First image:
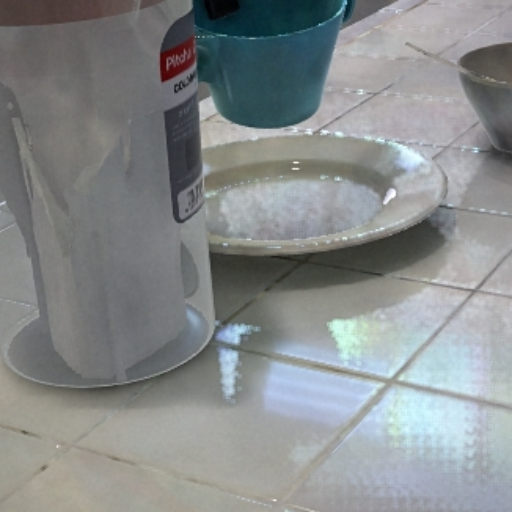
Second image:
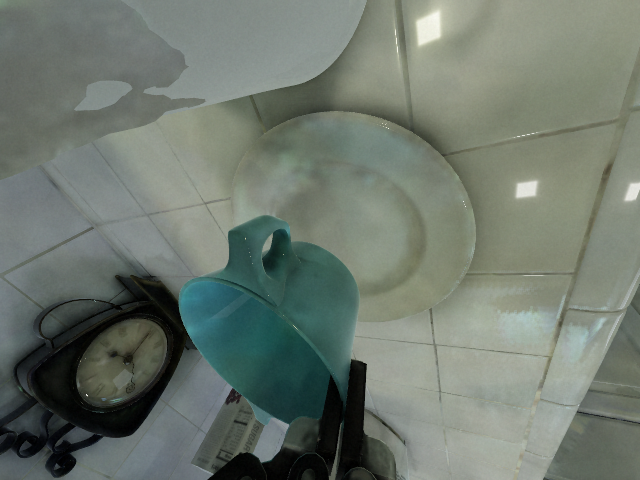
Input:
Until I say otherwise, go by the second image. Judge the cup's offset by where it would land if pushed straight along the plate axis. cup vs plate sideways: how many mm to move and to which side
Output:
4.5 mm, right
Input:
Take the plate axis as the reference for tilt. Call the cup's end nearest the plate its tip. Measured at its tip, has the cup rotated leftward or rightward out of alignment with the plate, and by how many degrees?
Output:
Rightward, 9°
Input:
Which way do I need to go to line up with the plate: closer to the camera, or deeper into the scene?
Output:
Deeper into the scene.
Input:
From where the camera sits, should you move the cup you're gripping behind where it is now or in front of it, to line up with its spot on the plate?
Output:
Behind
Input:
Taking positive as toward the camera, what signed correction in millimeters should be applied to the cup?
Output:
-9.1 mm
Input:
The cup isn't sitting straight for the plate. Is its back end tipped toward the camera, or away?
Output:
Toward
